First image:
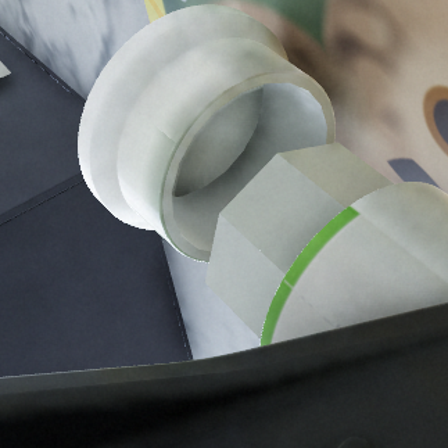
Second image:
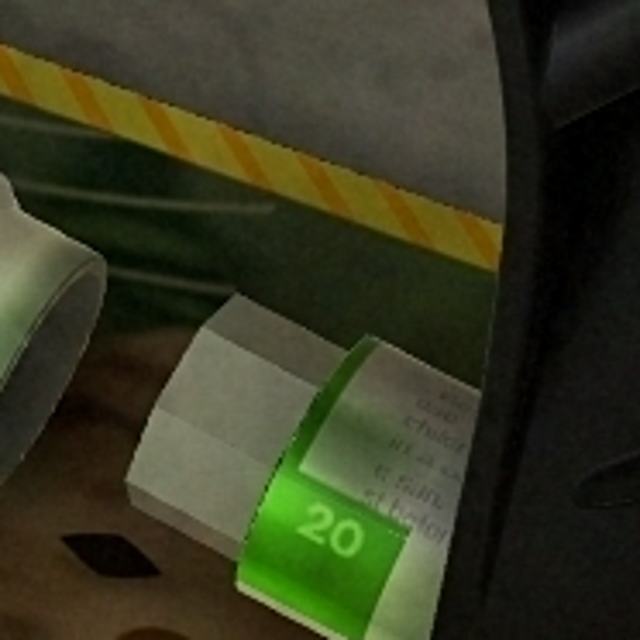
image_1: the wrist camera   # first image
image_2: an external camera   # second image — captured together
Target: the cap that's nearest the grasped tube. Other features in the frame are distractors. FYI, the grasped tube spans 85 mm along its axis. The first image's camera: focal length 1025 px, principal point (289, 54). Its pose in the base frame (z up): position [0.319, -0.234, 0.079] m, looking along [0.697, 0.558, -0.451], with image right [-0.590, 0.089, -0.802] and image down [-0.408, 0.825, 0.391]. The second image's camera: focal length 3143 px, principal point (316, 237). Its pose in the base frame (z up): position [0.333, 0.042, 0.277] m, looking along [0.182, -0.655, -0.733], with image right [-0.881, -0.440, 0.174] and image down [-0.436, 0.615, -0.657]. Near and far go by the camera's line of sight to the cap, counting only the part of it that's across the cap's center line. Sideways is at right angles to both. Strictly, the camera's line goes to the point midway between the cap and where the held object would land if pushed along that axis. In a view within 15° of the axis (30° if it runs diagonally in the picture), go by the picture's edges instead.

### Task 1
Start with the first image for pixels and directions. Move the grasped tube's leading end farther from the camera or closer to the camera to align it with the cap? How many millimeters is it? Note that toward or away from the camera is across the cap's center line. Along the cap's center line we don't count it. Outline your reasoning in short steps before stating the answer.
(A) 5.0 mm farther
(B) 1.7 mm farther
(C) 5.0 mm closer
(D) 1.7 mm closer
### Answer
The first image: leading end at (288, 229), cap at (253, 169)
The second image: leading end at (183, 398), cap at (37, 380)
Let g be the gap along the axis, d the offset away from the first image's camera, and s the offset downward in the first image
s ≈ 3.0 mm
In the first image it looks 7.7 mm out along the axis: 0.76 g + 0.66 d - 0.01 s = 7.7
In the second image it looks -5.3 mm across the axis (down is positive): 0.99 d - 0.11 s = -5.3
Solving: g = 14.5 mm, d = -5.0 mm
Answer: A
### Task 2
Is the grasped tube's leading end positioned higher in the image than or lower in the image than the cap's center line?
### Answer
Lower
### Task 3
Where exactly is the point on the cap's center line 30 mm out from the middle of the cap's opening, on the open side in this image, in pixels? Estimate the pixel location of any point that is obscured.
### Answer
(410, 295)
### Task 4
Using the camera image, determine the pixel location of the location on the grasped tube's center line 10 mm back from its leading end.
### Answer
(341, 276)
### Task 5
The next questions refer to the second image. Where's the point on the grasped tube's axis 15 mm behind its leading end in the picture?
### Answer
(313, 467)
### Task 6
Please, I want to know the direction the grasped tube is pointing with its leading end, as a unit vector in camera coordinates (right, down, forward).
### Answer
[-0.88, -0.45, 0.18]
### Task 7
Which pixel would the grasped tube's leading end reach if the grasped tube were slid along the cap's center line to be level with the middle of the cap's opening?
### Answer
(58, 332)
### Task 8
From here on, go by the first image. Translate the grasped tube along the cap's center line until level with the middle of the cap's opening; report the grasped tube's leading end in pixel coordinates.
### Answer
(218, 171)
